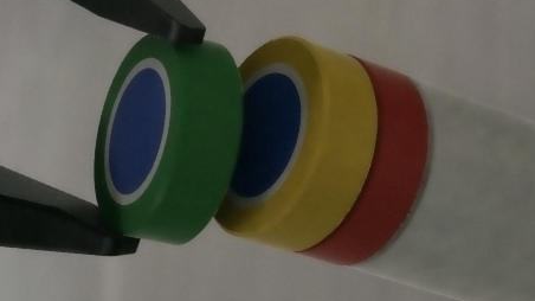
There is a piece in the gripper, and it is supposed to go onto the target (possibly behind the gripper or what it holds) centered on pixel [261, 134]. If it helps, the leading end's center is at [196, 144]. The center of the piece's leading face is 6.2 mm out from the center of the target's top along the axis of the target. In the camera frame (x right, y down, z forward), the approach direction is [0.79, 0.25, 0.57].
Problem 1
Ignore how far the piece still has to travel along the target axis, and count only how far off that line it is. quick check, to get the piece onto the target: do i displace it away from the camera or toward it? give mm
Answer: toward the camera, 11.6 mm
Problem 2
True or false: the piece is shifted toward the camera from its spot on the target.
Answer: False
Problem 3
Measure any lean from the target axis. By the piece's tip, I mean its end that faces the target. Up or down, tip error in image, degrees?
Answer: Up 5°
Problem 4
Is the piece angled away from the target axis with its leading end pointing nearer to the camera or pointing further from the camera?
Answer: Nearer
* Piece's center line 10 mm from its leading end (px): [150, 134]
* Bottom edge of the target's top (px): [229, 235]
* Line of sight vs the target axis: 57 deg
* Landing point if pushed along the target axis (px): [222, 152]
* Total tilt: 8 deg
